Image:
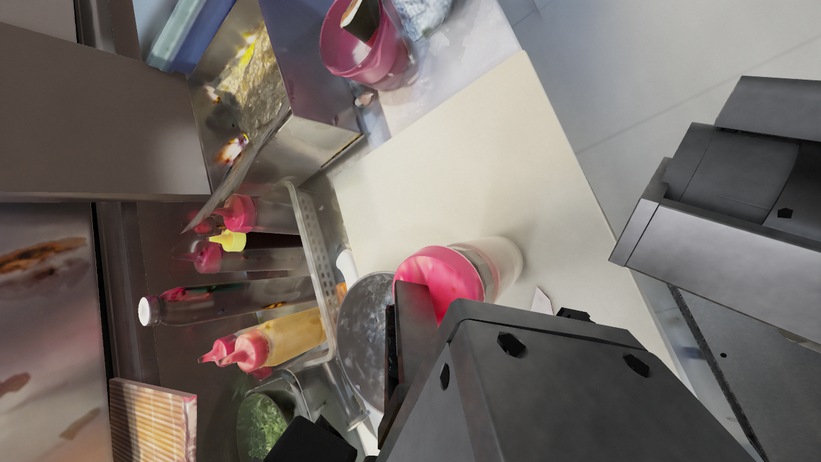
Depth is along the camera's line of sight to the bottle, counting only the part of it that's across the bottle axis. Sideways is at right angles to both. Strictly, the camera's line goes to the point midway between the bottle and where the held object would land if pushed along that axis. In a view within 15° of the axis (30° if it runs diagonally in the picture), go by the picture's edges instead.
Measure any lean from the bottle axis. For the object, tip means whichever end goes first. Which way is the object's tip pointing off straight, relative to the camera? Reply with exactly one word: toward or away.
toward
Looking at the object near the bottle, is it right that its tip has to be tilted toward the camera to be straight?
No
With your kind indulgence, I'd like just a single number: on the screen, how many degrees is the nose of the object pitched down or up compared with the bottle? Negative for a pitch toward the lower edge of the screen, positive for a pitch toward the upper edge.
+10°
